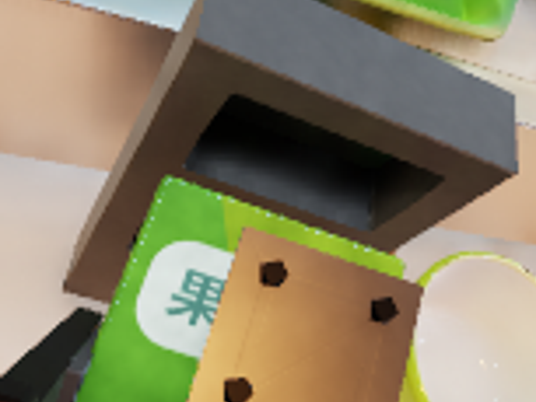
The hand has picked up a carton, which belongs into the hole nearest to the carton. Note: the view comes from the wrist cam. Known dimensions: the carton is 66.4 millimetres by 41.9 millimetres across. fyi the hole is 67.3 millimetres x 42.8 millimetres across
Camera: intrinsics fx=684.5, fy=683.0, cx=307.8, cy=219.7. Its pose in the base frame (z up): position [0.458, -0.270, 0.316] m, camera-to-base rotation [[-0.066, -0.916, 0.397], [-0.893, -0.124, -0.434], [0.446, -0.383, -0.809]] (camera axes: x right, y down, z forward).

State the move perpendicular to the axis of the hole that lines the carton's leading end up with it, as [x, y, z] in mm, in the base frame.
[-1.5, -7.2, 4.1]
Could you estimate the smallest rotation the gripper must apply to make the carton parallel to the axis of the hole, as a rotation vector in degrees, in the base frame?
[0, 1, 7]
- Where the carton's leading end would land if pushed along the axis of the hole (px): (282, 170)
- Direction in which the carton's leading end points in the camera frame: [0.23, -0.84, 0.49]
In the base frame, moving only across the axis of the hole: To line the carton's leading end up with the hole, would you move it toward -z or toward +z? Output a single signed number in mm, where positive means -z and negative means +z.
-4.1
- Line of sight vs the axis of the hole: 58°
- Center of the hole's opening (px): (310, 172)
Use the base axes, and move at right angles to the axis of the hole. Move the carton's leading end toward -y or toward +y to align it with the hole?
-y
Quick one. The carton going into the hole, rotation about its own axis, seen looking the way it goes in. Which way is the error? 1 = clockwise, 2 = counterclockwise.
2
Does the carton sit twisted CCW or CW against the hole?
It sits twisted 10° CCW.
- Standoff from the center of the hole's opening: 25.5 mm
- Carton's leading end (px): (270, 248)
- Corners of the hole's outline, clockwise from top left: (230, 90), (449, 178), (370, 233), (179, 167)
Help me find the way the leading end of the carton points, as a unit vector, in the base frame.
[0.95, -0.31, 0.03]
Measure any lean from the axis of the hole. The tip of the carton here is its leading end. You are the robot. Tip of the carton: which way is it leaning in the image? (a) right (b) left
a
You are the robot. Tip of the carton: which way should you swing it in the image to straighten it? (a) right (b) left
b
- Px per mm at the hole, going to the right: 3.4
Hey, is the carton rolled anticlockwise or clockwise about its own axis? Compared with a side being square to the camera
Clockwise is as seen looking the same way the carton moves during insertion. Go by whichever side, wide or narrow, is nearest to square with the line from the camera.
Clockwise
